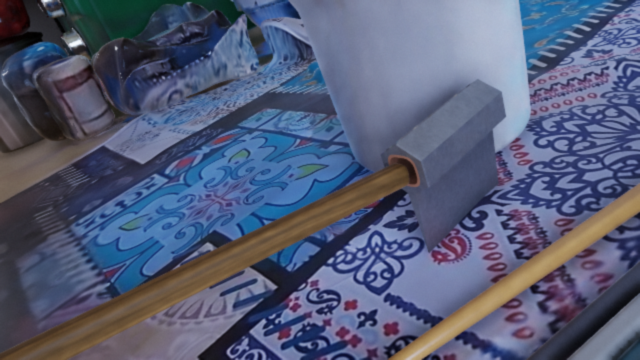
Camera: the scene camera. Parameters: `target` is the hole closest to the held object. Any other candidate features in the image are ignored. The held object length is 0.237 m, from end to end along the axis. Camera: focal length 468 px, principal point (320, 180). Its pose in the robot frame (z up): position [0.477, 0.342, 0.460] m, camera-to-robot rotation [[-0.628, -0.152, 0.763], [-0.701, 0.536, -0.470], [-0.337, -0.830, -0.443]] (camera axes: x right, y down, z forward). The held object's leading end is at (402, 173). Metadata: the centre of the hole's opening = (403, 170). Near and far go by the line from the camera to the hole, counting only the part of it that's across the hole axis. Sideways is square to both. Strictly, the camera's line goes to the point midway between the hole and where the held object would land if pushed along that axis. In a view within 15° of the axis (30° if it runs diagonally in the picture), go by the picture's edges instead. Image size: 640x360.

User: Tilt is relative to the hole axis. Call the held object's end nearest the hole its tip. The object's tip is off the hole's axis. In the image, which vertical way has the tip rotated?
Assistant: Down
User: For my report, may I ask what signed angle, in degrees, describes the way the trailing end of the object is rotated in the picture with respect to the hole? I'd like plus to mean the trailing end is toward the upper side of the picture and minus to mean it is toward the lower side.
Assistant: +11°
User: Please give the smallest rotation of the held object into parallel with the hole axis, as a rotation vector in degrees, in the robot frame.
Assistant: [-9, 0, 7]
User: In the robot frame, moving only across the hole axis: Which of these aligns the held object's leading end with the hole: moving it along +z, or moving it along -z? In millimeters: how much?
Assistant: 1 mm +z
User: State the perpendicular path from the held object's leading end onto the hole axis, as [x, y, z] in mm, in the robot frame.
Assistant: [-0.2, 0.0, 0.5]
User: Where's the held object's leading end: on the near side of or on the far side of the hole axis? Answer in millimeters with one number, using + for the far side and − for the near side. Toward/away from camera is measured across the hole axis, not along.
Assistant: 0
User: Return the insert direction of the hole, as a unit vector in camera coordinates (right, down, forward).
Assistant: [0.70, -0.54, 0.47]
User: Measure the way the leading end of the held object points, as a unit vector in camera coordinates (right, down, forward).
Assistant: [0.81, -0.37, 0.45]
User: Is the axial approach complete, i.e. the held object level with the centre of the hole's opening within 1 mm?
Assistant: Yes
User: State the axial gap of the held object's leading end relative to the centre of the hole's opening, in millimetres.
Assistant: 1
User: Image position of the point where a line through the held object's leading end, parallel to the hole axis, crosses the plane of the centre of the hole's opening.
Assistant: (403, 172)
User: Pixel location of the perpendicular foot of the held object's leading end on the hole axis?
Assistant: (402, 171)
